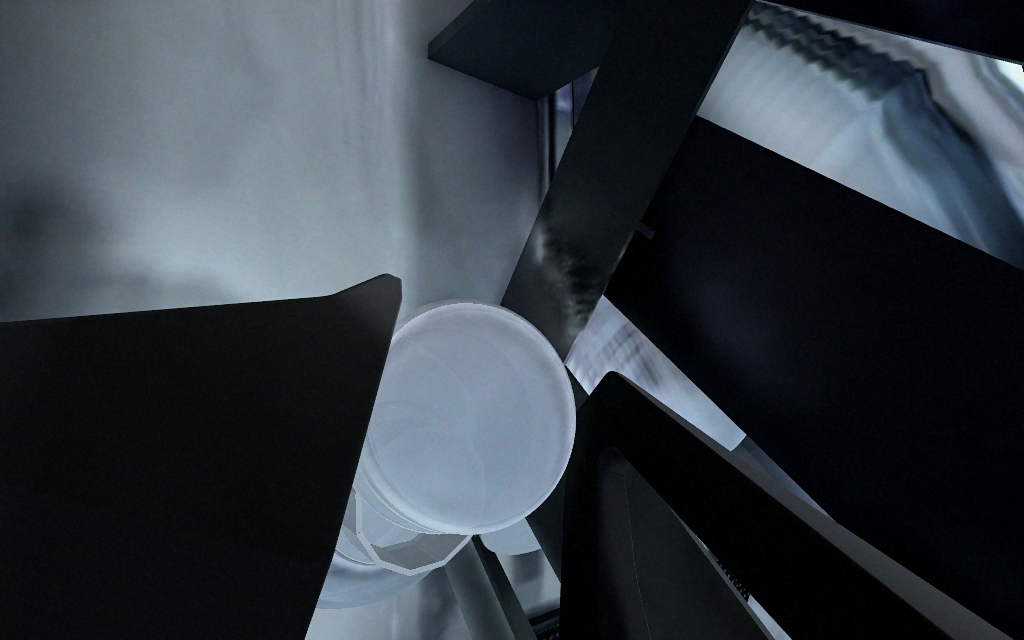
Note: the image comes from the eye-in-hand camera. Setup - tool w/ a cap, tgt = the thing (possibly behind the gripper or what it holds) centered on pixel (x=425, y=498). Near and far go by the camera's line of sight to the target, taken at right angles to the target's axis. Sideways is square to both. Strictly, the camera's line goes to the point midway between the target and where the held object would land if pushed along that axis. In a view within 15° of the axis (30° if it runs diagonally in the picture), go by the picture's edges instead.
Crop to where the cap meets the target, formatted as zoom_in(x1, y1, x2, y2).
zoom_in(120, 90, 670, 640)
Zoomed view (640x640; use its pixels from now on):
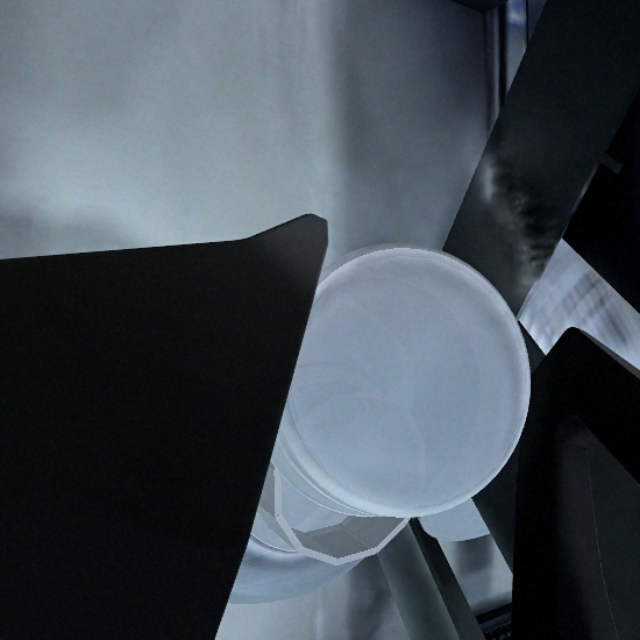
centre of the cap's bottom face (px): [380, 384]
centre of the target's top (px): [355, 475]
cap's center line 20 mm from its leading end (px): [421, 373]
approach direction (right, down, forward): [-0.58, 0.03, 0.81]
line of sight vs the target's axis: 31°
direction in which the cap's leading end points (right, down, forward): [-0.40, 0.24, 0.89]
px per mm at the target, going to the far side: 4.0
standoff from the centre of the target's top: 27.3 mm
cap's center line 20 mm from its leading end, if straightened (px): [447, 400]
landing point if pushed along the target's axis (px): [316, 368]
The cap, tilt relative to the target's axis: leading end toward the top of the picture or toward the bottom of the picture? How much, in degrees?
down, 6°
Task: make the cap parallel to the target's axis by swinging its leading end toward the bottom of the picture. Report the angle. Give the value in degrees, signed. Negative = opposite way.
-6
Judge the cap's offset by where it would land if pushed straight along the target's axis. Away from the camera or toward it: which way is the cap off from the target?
toward
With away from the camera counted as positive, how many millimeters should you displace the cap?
18.3 mm
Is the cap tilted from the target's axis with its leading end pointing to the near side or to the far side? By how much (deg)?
far side, 15°
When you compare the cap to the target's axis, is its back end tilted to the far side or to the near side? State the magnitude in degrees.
near side, 15°
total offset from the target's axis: 25.1 mm
